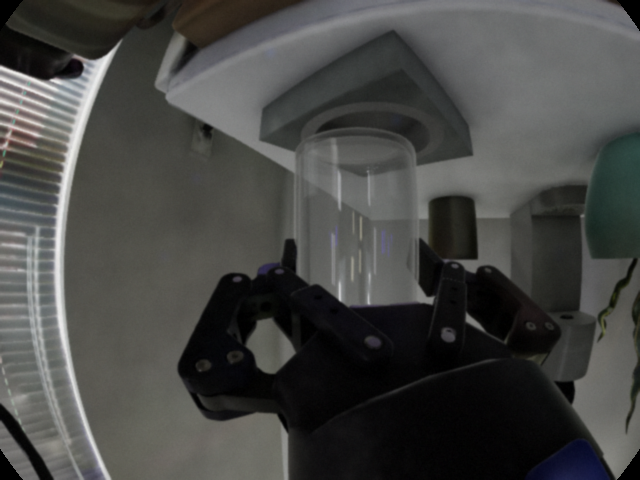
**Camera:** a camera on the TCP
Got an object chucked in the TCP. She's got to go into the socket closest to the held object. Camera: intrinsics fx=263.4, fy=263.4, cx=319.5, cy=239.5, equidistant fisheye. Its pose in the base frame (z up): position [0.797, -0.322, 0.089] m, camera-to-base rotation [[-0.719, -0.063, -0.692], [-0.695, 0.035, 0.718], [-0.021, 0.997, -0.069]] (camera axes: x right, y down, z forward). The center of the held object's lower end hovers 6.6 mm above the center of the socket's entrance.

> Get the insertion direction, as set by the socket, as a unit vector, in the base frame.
[0.00, 0.00, -1.00]

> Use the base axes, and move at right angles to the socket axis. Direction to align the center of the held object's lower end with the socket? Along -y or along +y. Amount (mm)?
-y, 5.7 mm

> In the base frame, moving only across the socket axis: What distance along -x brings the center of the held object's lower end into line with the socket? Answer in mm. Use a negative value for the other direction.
+11.7

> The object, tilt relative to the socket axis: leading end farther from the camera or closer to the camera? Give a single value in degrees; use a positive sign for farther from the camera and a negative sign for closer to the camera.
-6

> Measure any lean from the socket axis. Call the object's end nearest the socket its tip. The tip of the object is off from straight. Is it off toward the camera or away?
toward

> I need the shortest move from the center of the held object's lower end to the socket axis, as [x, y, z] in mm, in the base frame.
[-11.7, -5.7, 0.0]

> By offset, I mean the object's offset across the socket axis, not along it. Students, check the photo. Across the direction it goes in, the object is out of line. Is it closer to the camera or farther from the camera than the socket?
Closer
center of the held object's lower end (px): [354, 146]
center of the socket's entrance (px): [372, 141]
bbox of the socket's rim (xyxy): [314, 110, 430, 161]
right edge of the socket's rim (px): [429, 142]
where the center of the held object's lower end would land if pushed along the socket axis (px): [354, 137]
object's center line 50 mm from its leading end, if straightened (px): [355, 225]
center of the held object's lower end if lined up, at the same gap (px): [372, 150]
